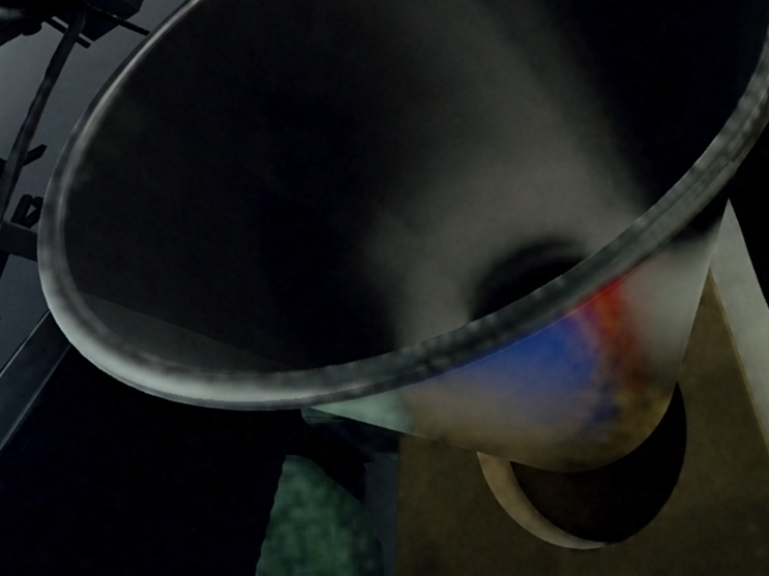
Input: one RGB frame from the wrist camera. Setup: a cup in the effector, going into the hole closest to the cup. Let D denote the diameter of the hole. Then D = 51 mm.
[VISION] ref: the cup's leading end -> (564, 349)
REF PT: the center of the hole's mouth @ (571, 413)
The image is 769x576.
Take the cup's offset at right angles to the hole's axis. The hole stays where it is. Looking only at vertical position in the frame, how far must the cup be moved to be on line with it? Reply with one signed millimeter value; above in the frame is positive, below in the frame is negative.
-11.1 mm

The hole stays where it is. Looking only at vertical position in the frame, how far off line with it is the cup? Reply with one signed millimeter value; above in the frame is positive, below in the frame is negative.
+11.1 mm

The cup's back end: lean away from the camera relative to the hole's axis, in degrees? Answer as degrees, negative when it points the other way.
-5

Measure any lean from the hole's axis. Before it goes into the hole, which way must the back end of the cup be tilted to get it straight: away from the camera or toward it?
The back end must be tilted 5° away from the camera.

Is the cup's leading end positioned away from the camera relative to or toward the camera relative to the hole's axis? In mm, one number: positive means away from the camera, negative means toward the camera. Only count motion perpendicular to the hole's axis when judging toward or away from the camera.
-0.7

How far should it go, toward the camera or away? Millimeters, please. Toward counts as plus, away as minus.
-0.7 mm
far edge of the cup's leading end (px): (479, 306)
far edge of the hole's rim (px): (486, 365)
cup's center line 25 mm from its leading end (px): (537, 299)
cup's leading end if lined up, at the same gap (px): (538, 400)
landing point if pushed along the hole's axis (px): (592, 369)
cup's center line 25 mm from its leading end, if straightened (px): (515, 317)
